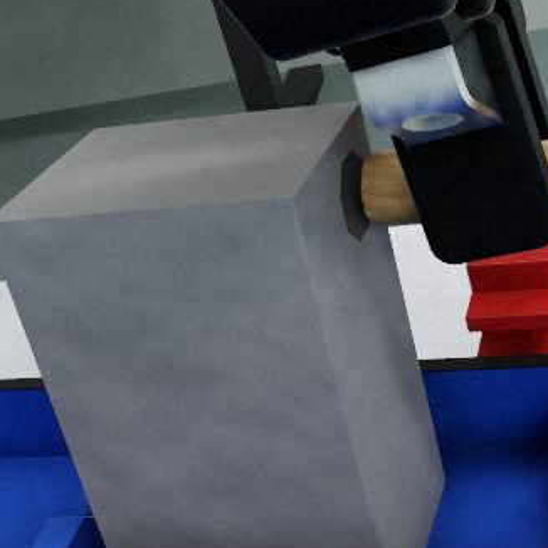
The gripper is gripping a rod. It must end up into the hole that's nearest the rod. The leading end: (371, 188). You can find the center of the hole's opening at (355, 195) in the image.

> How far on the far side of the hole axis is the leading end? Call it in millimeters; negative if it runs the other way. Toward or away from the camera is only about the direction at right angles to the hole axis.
5.0
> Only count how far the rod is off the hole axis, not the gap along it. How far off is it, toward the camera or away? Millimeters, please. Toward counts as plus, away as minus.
-5.0 mm
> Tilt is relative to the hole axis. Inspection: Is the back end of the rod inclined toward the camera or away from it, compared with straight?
The back end is inclined 3° toward the camera.
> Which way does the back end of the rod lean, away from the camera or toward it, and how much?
Toward the camera, 3 degrees.
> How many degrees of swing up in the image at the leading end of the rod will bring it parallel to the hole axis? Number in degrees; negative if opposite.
-2
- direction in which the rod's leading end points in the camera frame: [-0.94, 0.05, 0.33]
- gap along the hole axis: 1.2 mm
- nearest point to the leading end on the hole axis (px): (362, 195)
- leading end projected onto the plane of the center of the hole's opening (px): (364, 189)
